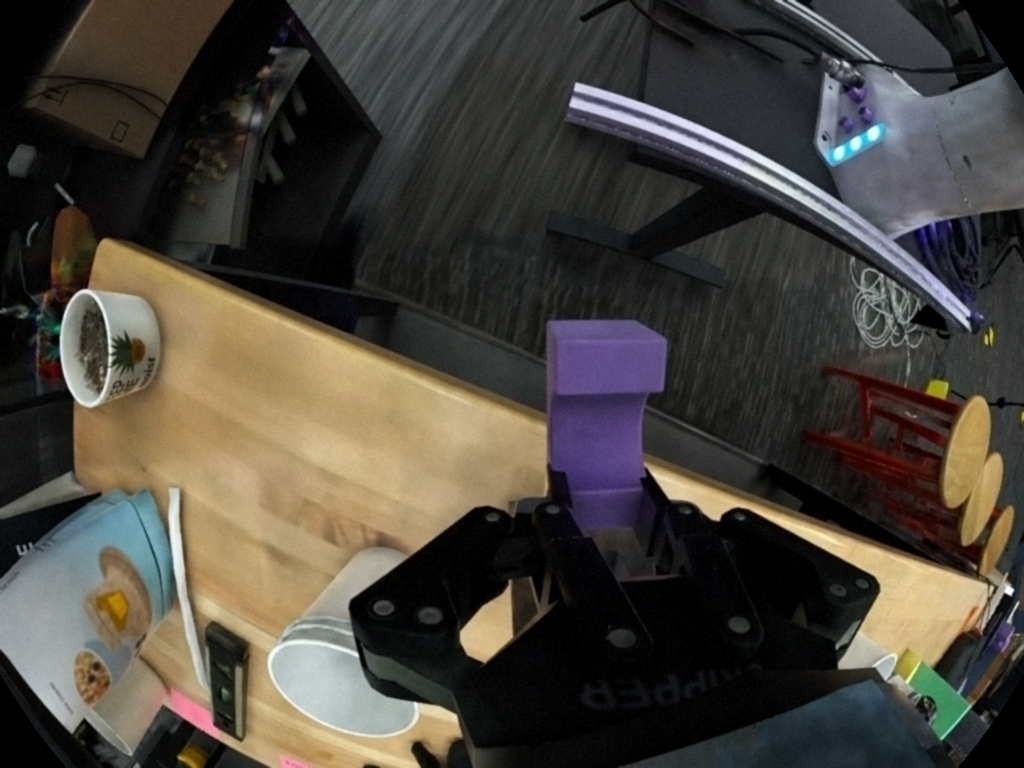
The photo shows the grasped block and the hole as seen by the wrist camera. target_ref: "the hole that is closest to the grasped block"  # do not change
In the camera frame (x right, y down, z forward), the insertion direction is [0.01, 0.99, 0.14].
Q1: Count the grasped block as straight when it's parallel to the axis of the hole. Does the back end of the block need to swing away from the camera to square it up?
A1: Yes
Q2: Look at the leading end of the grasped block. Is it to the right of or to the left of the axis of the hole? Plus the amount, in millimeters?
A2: Right, 1 mm
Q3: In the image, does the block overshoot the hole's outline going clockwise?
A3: Yes.
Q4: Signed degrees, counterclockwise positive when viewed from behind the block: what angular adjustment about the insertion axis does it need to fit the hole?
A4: +2
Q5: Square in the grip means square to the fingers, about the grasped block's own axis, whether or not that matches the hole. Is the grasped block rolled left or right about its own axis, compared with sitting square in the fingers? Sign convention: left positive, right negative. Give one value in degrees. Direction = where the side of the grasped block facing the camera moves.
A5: -2
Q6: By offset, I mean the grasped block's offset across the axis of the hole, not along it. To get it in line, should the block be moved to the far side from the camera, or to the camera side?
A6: To the camera side, 14 mm.
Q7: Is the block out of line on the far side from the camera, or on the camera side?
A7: On the far side from the camera, 14 mm.
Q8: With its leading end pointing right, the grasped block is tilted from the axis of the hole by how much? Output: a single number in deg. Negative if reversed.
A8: -1
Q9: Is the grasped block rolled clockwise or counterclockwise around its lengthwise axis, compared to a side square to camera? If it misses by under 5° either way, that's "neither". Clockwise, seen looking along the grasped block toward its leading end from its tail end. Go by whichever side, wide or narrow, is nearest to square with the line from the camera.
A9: Counterclockwise
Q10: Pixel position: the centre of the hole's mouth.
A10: (585, 578)
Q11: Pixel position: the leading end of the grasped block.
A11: (592, 502)
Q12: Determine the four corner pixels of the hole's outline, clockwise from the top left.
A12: (535, 556), (617, 550), (642, 601), (543, 610)
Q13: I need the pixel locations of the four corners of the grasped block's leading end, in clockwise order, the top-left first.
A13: (546, 481), (624, 477), (646, 526), (552, 533)
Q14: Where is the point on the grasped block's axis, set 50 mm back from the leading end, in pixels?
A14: (599, 393)
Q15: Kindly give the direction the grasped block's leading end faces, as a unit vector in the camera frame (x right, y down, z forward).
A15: [0.03, 0.95, 0.31]
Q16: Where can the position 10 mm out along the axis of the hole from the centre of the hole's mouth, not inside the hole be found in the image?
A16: (586, 559)
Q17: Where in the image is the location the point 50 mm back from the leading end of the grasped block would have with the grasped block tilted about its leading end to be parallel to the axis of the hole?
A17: (596, 388)
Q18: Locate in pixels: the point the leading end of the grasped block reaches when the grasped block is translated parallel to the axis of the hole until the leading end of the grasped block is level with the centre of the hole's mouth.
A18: (588, 560)
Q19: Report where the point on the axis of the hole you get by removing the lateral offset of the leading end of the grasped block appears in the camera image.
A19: (589, 517)
